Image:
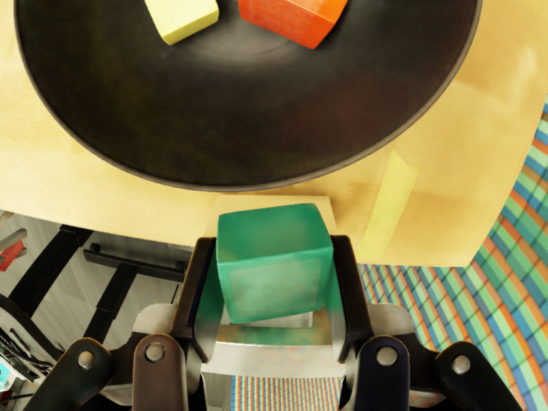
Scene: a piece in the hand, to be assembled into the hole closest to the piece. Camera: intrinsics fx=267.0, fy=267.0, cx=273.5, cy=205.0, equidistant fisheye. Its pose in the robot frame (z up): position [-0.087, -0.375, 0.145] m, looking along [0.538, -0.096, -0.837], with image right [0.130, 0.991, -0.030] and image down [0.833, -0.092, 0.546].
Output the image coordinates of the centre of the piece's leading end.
(274, 295)

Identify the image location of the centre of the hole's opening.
(268, 300)

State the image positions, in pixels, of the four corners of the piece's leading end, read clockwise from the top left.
(226, 279), (309, 267), (326, 310), (231, 326)

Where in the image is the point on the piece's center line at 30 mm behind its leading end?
(273, 236)

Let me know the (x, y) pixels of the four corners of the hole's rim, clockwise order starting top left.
(227, 275), (312, 277), (316, 327), (216, 323)

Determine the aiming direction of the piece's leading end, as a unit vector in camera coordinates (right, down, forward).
[0.00, 0.83, 0.55]

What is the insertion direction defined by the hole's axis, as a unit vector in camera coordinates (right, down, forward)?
[0.01, 0.84, 0.55]

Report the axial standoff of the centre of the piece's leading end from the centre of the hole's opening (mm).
3.4 mm

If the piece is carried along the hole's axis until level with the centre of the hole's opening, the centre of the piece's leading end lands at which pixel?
(274, 300)

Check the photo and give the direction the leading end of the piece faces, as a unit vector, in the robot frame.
[0.99, -0.13, -0.01]

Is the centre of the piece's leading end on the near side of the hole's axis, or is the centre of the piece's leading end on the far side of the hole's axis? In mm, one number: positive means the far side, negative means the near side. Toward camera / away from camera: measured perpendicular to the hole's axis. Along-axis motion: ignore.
0.0

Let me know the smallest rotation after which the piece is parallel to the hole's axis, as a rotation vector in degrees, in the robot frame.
[0, 0, 0]

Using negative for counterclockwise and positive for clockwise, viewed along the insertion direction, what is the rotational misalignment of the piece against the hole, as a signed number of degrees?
-14°

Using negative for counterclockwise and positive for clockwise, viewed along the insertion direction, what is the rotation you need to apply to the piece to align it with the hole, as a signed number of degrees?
+14°

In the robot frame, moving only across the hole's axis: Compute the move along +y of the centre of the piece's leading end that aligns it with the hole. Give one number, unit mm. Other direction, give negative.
-2.4

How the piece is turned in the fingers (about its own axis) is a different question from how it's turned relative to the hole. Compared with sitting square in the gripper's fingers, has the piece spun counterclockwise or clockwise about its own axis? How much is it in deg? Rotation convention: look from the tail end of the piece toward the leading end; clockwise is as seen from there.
Counterclockwise, 12 degrees

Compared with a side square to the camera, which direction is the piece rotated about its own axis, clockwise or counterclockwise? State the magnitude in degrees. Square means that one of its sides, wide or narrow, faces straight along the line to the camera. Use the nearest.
Counterclockwise, 11 degrees

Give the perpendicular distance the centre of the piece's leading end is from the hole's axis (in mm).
2.4 mm
